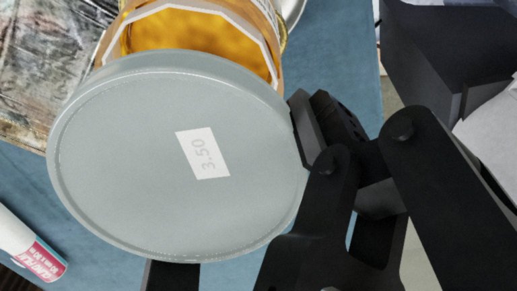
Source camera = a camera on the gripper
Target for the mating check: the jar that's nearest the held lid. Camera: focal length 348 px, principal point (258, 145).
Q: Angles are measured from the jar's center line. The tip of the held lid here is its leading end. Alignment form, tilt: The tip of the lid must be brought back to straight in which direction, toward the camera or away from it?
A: The tip must be brought back 6° toward the camera.
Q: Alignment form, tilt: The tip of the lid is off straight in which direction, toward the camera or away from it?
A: The tip is off straight by 6° away from the camera.
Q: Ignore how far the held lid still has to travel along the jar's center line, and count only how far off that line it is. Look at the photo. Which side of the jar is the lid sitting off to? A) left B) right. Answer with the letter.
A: B
